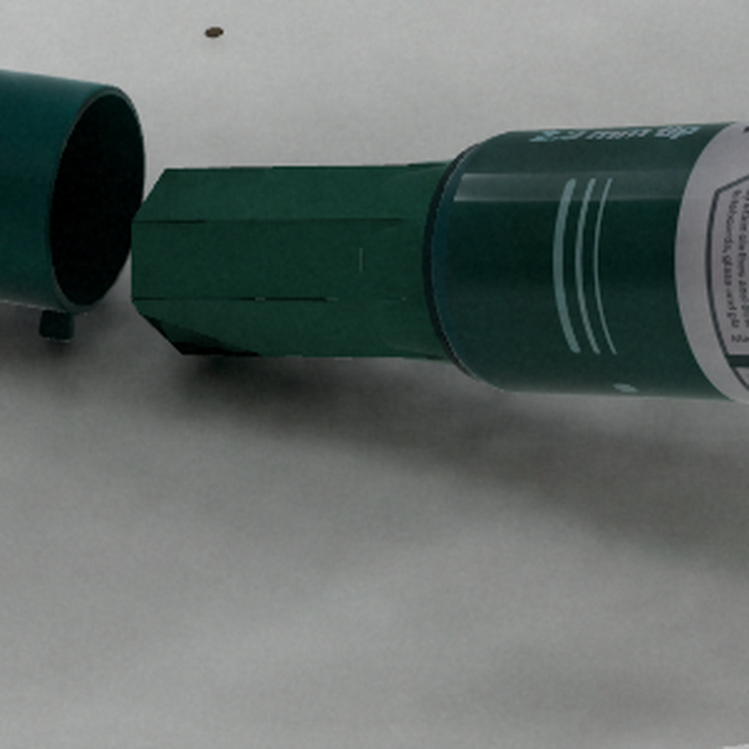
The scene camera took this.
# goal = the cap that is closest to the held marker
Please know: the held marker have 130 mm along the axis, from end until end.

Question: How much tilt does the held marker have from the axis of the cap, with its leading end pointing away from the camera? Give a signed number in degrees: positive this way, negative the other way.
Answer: 14

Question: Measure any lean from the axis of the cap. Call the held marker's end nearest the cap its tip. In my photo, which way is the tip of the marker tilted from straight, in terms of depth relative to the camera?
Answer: Away from the camera

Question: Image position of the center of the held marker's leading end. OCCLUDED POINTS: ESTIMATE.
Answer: [187, 262]

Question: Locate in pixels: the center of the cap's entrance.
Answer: [95, 200]

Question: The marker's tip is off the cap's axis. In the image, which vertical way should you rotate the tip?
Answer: Up

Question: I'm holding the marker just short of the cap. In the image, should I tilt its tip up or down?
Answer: Up

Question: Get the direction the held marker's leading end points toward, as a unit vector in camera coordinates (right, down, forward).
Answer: [-0.77, 0.03, 0.63]

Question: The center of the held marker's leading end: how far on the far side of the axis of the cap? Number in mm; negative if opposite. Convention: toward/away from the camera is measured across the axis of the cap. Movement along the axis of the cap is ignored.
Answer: 1

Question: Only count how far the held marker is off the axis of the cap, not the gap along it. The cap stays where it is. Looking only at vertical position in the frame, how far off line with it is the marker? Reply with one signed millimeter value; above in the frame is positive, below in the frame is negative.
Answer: -4 mm

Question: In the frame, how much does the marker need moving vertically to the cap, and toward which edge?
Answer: 4 mm, toward the top edge

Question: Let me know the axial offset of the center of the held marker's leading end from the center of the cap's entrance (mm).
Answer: 8 mm

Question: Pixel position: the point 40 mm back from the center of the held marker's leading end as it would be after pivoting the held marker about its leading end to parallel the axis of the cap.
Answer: [667, 345]

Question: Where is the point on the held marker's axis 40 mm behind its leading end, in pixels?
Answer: [620, 261]
